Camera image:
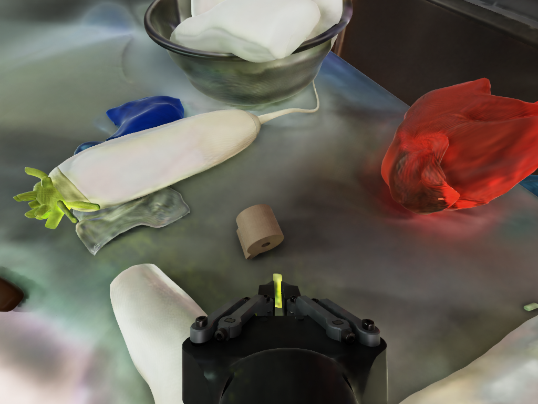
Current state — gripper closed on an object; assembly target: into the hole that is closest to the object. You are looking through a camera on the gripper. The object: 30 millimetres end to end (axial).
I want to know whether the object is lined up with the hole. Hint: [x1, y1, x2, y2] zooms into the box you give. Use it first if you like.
[200, 210, 310, 320]
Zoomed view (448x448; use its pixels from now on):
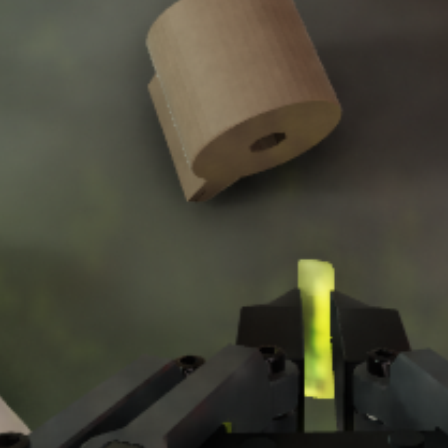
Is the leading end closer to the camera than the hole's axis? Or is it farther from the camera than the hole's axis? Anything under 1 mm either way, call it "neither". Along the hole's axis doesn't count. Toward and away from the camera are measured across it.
closer
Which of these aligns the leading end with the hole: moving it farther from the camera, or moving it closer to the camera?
farther
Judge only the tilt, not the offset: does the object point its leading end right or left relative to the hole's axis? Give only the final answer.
right
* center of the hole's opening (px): (267, 142)
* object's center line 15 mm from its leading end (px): (315, 326)
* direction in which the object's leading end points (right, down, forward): [0.01, -0.87, 0.49]
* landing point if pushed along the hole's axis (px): (266, 138)
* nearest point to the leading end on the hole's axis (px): (315, 262)
